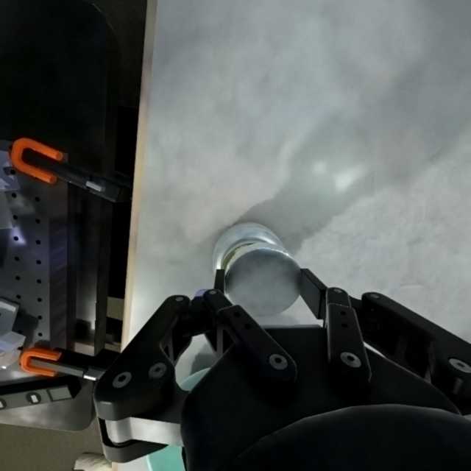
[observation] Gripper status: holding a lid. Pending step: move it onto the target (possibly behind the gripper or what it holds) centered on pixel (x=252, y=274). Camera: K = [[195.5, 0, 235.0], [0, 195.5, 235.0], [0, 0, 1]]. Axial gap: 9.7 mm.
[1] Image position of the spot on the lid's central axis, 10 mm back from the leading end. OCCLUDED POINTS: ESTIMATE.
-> (263, 283)
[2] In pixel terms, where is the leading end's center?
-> (261, 277)
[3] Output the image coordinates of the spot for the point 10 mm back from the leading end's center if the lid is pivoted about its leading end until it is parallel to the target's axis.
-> (263, 282)
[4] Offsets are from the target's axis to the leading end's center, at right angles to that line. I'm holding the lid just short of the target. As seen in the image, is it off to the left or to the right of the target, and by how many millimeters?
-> To the right, 6.9 mm
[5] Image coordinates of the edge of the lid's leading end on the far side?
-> (270, 306)
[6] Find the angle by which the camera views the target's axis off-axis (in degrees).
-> 23.7 degrees
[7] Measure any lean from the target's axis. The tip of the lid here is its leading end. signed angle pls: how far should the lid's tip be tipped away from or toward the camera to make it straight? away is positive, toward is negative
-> +5.4°
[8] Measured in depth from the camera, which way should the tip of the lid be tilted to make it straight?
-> Away from the camera
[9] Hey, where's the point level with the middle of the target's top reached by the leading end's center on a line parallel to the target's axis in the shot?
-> (260, 272)
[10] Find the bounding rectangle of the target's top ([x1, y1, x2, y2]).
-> [220, 243, 284, 303]
